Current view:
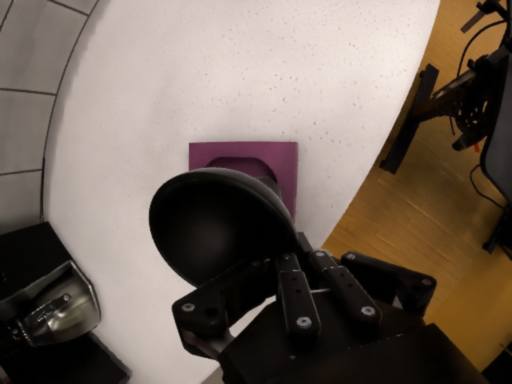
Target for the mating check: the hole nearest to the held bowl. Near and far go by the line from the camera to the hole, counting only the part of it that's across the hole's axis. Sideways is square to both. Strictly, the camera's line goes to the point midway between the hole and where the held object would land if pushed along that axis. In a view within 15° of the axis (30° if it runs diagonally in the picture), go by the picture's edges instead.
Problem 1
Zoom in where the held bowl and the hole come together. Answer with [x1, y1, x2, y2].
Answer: [160, 120, 330, 290]
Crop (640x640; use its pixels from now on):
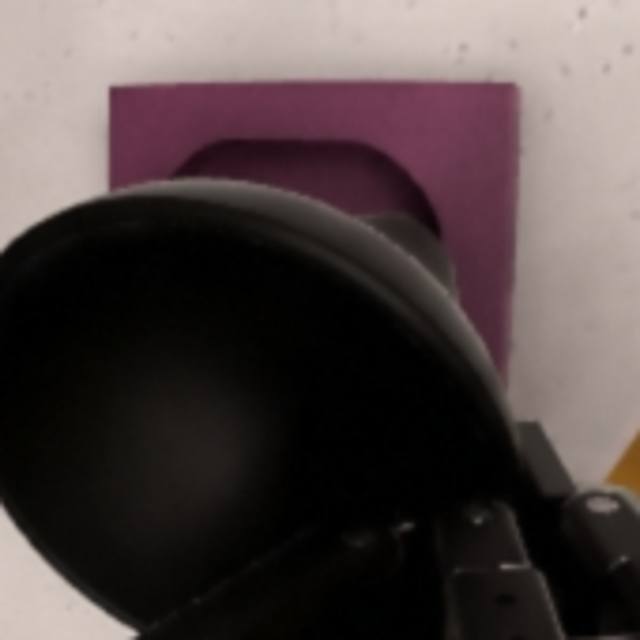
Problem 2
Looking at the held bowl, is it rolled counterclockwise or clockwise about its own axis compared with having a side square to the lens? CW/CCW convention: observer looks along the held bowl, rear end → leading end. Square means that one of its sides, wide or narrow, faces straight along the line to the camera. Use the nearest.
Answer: Counterclockwise
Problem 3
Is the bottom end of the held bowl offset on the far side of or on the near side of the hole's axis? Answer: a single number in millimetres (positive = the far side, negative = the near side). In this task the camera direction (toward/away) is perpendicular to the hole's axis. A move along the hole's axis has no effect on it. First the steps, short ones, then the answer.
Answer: Leading end at [304, 334], hole at [286, 295]
Gap along the axis ≈ 12.0 mm
Pushed straight in, it lands at [320, 325]
Its miss has a component of 16.0 px to the near side
Scale that way ≈ 3.43 px/mm
Offset = 16.0 / 3.43 = 4.7 mm
=> -4.7
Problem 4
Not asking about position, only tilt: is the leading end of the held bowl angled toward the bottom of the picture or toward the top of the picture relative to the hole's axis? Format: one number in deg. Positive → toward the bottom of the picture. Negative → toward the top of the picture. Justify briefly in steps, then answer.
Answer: Leading end at [304, 334]
50 mm back along its center line: [231, 454]
If it were straight, that would be at [219, 387]
The difference has a component of 66.4 px toward the bottom of the picture
At about 4.92 px/mm, that's 66.4 / 4.92 = 13.5 mm
Its rear end leans asin(13.5 / 50) = 16° that way, so its leading end points toward the top of the picture
=> -16
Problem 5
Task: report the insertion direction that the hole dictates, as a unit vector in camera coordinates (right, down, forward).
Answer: [0.28, -0.14, 0.95]
